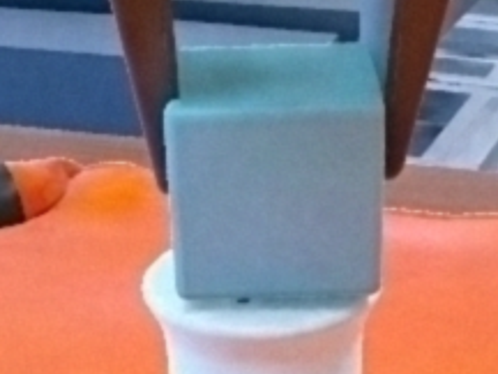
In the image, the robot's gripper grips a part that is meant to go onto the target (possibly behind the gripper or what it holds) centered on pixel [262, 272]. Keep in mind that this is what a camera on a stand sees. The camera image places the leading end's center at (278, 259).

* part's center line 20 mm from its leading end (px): (274, 98)
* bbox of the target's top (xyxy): [142, 224, 382, 328]
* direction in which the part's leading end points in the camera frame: [0.03, 0.82, 0.56]
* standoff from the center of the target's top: 1.1 mm
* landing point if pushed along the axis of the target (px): (278, 267)

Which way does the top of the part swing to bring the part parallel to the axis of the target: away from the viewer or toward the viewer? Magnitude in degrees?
0 degrees

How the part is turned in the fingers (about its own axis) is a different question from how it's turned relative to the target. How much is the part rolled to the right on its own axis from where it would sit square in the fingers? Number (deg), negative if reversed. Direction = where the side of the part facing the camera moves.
-5

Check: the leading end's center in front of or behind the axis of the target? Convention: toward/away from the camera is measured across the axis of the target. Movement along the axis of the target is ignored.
behind

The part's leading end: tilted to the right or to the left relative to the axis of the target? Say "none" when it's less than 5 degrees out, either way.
none

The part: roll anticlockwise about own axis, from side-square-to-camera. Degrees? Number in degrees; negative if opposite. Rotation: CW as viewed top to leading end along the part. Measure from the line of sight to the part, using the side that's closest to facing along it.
0
